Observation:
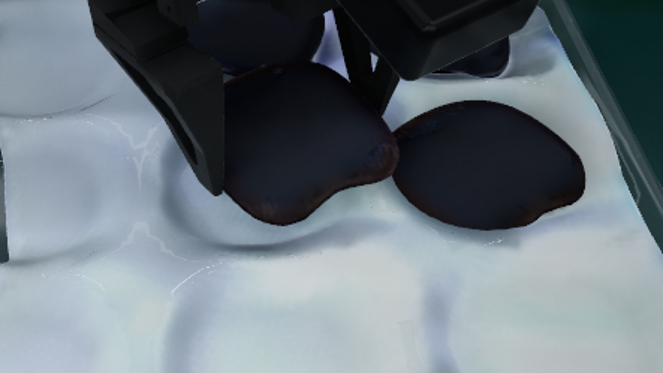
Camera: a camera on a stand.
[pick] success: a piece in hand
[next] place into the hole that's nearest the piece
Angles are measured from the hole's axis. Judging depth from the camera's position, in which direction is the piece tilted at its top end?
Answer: Toward the camera's position
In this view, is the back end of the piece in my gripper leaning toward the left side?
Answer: No
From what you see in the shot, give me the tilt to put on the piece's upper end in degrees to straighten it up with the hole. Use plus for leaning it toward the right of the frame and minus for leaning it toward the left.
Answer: -6°
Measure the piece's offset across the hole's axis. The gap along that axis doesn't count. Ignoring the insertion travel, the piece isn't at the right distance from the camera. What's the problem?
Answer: It's too close to the camera.
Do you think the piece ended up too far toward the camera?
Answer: Yes
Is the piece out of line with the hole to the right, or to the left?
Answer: right
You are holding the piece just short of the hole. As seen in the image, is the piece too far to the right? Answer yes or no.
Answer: Yes
